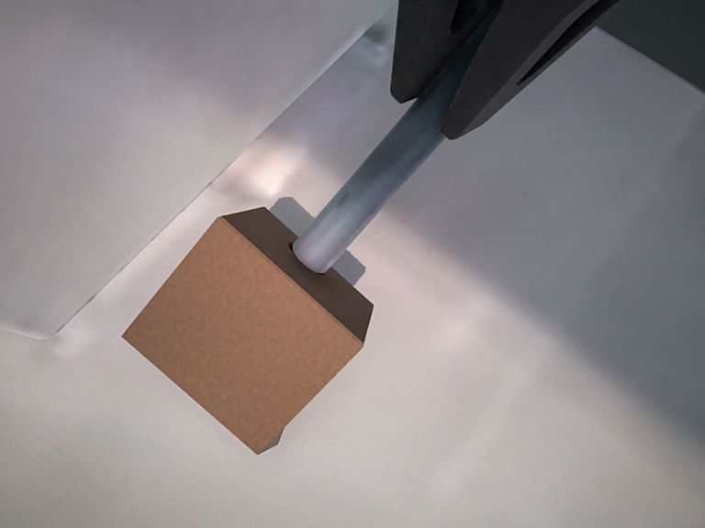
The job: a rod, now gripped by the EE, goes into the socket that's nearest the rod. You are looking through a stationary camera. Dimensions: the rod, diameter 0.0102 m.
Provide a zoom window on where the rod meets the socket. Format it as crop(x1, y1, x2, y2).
crop(250, 140, 420, 310)
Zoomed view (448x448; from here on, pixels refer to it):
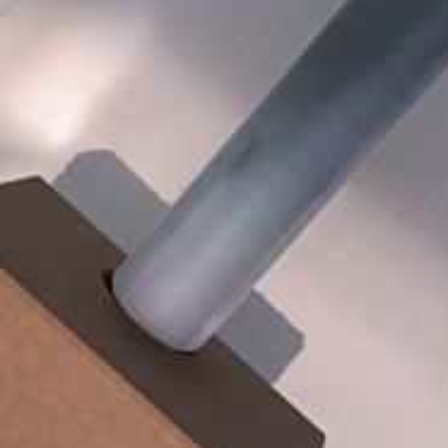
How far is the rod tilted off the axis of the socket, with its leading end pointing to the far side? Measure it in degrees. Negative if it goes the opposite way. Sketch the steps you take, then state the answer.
If it were straight, the rod would be seen about 74° from end-on
It's seen about 73° from end-on
Its tail end leans 74 - 73 = 1° to the near side, so its leading end points to the far side
Final answer: 1
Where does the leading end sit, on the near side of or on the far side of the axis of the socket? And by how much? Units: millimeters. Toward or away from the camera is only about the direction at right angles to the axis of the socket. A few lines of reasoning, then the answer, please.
Leading end at (151, 317), socket at (151, 311)
Gap along the axis ≈ 1.2 mm
Pushed straight in, it lands at (143, 326)
Its miss has a component of 16.8 px to the near side
Scale that way ≈ 3.02 px/mm
Offset = 16.8 / 3.02 = 5.6 mm
Final answer: 5.6 mm to the near side
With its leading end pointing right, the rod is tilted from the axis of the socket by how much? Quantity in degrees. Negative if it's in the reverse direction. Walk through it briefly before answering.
Leading end at (151, 317)
30 mm back along its center line: (375, 60)
If it were straight, that would be at (377, 61)
The difference has a component of 3.0 px left
At about 11.87 px/mm, that's 3.0 / 11.87 = 0.3 mm
Its tail end leans asin(0.3 / 30) = 1° that way, so its leading end points right
Final answer: 1
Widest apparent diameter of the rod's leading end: 114 px
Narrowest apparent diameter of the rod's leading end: 34 px
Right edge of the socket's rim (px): (198, 353)
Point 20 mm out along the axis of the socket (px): (291, 152)
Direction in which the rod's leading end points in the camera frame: [-0.65, 0.72, 0.24]
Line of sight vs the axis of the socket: 74°
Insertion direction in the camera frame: [-0.66, 0.72, 0.22]
